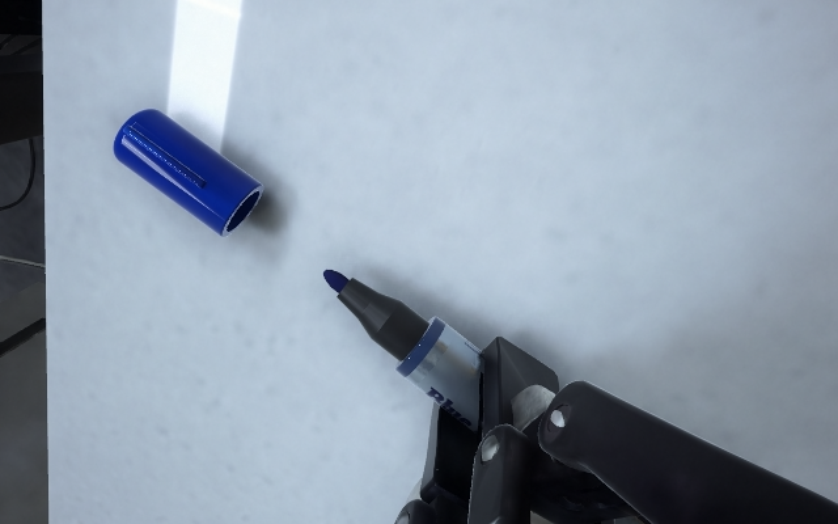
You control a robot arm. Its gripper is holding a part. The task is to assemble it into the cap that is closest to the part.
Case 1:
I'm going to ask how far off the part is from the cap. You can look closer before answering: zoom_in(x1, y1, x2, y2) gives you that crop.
zoom_in(140, 140, 410, 410)
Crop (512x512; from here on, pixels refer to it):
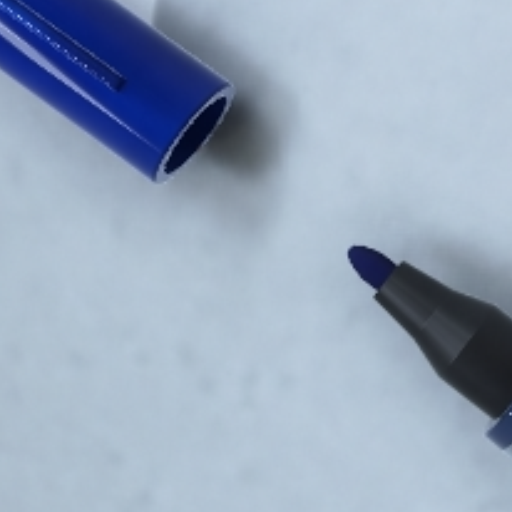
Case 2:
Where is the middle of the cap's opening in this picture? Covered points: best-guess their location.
[195, 135]
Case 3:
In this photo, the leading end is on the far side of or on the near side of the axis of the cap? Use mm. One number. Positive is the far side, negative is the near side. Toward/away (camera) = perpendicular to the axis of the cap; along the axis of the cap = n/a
-3.5
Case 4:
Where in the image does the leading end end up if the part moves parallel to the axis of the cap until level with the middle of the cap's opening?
[190, 132]
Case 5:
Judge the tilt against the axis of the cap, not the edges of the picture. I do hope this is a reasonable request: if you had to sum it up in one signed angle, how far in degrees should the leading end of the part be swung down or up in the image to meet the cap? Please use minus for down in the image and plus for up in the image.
-2°
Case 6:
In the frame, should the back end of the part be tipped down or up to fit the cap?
up
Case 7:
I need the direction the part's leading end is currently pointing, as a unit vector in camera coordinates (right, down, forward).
[-0.78, -0.62, -0.03]
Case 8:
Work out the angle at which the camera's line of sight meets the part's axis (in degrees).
84°
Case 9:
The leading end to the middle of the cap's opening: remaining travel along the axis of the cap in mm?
26.8 mm
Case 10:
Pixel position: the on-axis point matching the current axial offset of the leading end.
[350, 247]
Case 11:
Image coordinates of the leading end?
[349, 248]
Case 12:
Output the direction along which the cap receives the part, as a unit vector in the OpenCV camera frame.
[-0.80, -0.60, -0.10]
